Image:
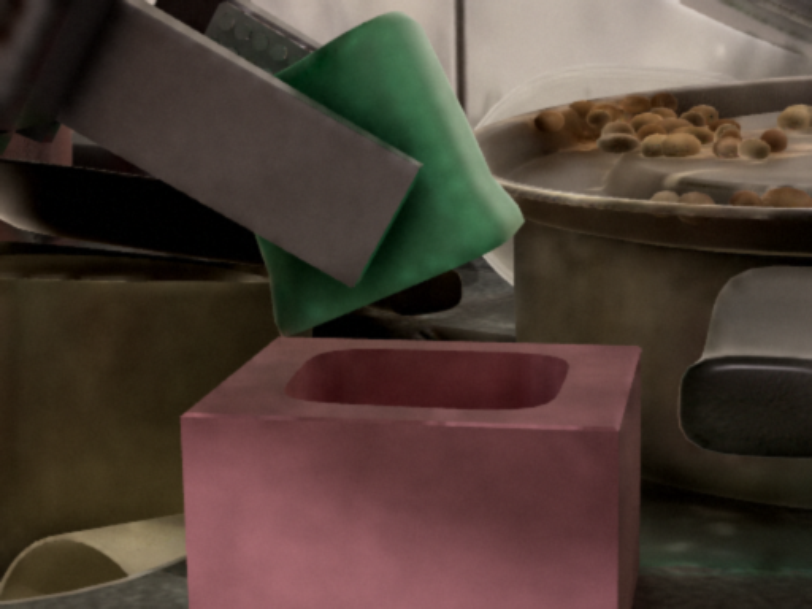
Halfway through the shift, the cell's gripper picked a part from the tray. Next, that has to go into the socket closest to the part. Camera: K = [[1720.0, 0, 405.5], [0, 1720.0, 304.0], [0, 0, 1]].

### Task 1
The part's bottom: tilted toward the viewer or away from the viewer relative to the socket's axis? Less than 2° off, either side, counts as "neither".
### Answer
Toward
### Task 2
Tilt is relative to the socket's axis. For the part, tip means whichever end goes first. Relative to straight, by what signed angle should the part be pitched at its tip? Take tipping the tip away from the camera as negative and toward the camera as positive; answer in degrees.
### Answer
-5°
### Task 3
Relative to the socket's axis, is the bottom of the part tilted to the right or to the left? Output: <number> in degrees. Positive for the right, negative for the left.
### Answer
23
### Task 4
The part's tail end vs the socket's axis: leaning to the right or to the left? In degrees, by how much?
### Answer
Left, 23°
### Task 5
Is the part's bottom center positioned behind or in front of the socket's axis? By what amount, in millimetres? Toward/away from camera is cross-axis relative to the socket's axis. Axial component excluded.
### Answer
0 mm
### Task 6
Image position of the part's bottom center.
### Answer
(402, 278)
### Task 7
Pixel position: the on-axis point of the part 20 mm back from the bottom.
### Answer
(357, 178)
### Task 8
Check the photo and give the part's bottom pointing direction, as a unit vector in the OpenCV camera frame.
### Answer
[0.41, 0.91, 0.11]
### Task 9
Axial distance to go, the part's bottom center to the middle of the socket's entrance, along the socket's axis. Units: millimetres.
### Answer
19 mm
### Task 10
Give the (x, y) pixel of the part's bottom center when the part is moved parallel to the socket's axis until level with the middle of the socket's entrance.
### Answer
(404, 376)
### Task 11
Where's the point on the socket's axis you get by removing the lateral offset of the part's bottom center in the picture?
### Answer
(425, 278)
